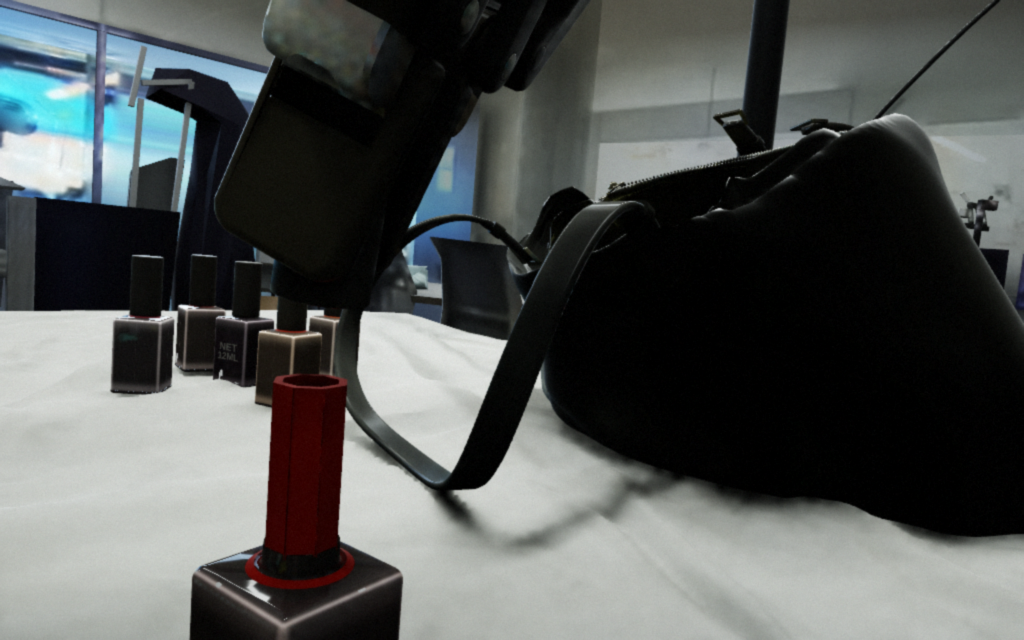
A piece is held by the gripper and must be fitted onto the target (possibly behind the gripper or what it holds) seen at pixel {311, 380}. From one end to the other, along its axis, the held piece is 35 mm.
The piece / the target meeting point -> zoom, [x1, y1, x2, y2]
[260, 250, 420, 410]
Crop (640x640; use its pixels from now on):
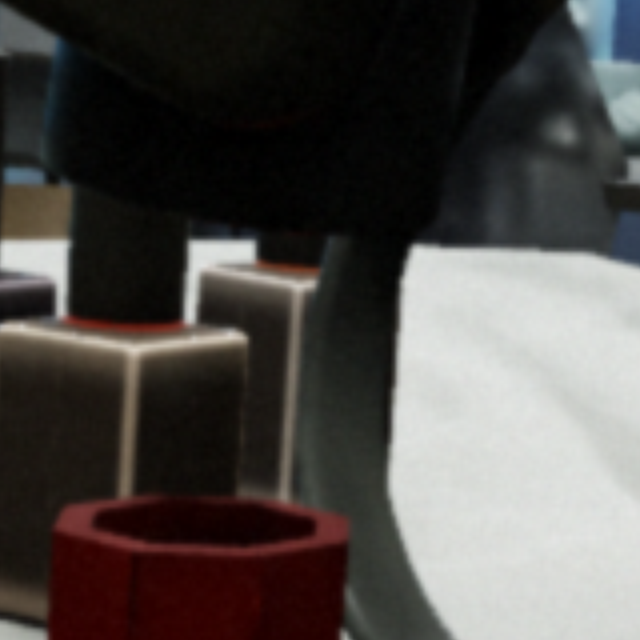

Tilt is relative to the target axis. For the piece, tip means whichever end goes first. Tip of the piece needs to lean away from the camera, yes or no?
No

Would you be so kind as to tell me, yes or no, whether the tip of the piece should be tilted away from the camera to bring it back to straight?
No

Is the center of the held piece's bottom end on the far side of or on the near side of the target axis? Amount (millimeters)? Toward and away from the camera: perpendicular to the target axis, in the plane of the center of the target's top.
Far side, 3.9 mm

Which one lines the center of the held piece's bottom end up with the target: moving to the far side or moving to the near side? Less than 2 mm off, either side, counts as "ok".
Near side

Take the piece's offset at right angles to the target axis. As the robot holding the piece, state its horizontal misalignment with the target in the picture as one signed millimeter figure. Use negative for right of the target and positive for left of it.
-0.6 mm

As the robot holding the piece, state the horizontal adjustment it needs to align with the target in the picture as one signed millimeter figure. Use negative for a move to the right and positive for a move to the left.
+0.6 mm

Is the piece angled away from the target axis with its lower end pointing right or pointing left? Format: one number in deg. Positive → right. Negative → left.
-5

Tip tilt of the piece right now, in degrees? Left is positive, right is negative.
+5°

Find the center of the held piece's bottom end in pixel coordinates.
(241, 190)

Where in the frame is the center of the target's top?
(204, 522)

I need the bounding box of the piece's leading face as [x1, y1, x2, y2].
[39, 144, 437, 239]

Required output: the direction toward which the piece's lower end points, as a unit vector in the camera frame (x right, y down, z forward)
[-0.20, 0.96, 0.17]

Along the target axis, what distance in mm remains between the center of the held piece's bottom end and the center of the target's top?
13.9 mm

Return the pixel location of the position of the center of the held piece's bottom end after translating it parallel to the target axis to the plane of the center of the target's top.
(220, 505)

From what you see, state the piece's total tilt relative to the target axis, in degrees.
8°
